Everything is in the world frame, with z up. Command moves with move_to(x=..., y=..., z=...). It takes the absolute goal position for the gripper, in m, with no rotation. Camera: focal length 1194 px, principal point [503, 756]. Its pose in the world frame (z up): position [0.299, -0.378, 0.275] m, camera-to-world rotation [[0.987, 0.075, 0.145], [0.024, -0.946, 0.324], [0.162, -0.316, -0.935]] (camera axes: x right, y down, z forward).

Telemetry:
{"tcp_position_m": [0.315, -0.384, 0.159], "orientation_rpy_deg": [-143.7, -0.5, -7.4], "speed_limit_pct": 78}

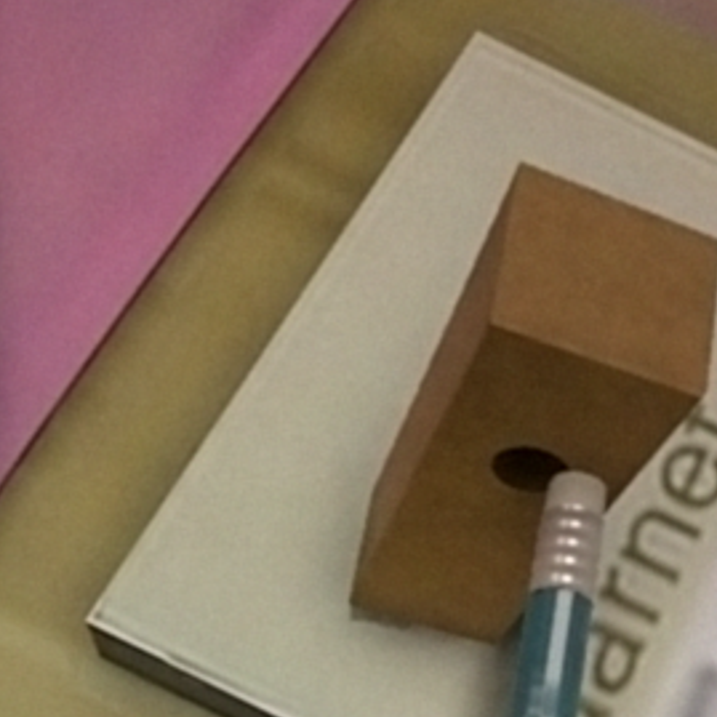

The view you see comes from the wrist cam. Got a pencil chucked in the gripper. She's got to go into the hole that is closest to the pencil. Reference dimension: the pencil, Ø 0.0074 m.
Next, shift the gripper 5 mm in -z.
move_to(x=0.315, y=-0.384, z=0.154)

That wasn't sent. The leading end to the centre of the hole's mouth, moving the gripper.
move_to(x=0.309, y=-0.383, z=0.159)
